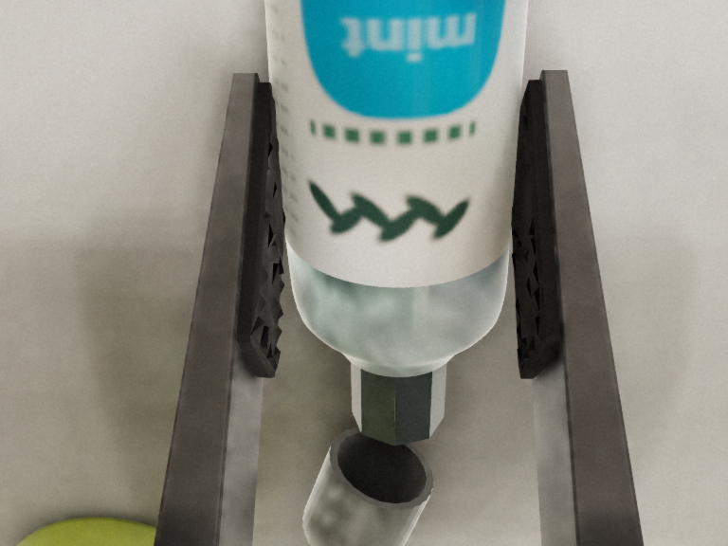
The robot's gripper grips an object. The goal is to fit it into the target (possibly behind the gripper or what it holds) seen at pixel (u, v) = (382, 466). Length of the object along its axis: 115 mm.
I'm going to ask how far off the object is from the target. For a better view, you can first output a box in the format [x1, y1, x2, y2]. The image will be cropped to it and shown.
[280, 106, 720, 546]
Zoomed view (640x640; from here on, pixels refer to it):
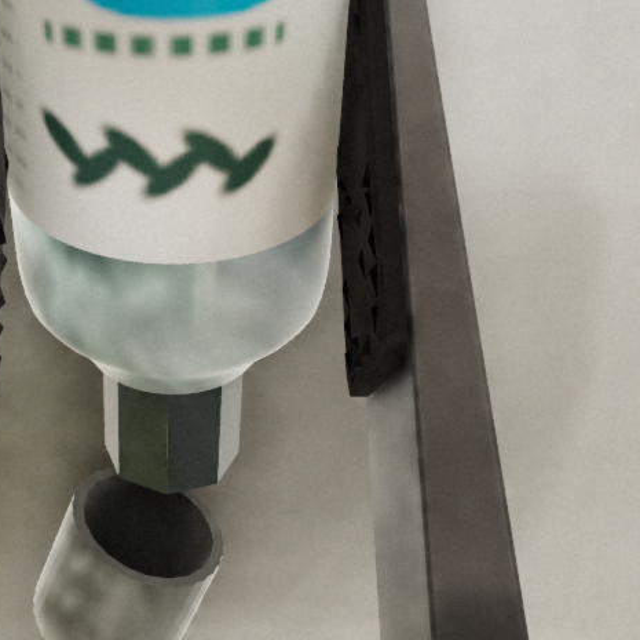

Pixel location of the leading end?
(171, 448)

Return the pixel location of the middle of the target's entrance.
(148, 523)

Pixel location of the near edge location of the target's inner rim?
(128, 568)

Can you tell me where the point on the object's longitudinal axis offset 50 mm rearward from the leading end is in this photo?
(171, 140)

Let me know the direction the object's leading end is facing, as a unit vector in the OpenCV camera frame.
[0.02, 0.86, 0.50]

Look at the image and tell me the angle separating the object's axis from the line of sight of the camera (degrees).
49°

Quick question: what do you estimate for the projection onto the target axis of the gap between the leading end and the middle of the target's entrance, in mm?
15 mm

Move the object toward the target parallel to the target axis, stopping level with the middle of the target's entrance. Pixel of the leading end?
(139, 519)

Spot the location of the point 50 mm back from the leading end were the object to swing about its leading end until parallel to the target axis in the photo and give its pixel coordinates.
(303, 157)

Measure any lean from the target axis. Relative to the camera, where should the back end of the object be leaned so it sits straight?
Away from the camera

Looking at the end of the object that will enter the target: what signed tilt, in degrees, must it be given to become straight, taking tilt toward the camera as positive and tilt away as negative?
6°

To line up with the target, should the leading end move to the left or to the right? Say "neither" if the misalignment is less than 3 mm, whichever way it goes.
neither

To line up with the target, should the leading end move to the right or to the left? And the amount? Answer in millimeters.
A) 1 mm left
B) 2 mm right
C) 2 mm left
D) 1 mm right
B

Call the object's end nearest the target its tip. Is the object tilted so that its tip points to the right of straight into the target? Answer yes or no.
yes

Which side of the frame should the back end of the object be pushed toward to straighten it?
Right
